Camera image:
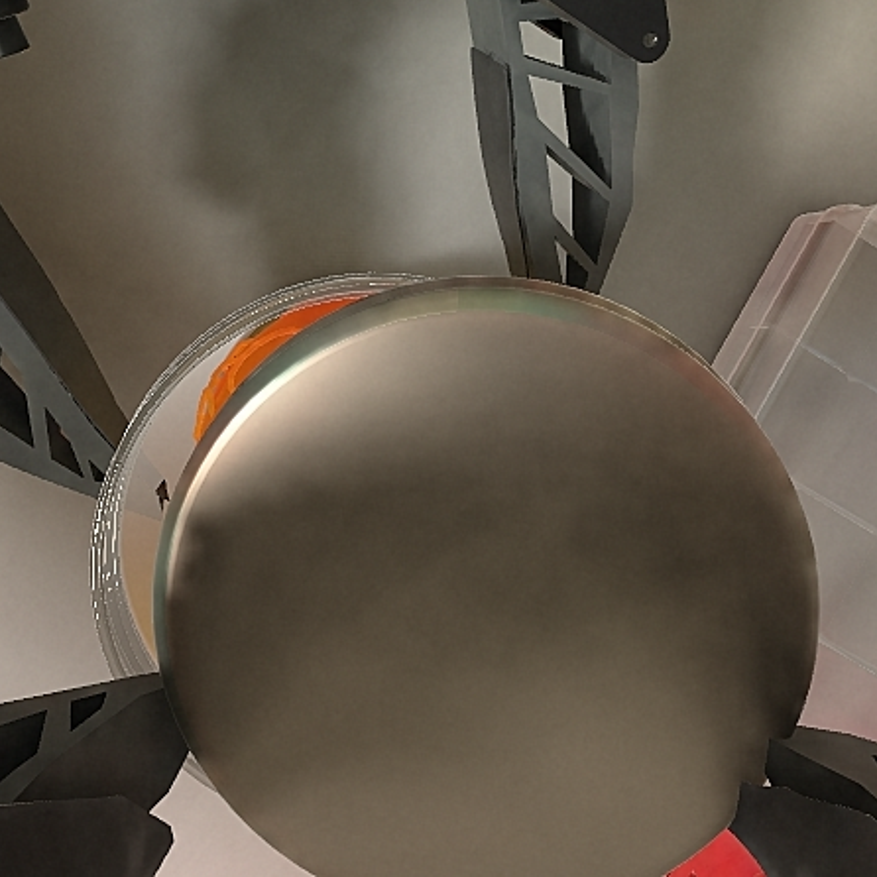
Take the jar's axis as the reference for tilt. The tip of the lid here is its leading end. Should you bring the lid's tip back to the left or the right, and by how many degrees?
The left, 10°
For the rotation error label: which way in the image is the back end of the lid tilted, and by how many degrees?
Left, 10°
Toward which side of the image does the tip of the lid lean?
Right
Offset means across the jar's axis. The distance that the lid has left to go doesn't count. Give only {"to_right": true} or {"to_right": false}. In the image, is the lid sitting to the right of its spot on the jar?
{"to_right": true}
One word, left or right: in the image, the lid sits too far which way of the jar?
right
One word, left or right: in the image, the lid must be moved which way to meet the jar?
left
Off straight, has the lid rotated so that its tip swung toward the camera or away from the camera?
Toward the camera
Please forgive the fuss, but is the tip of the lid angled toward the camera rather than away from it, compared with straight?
Yes
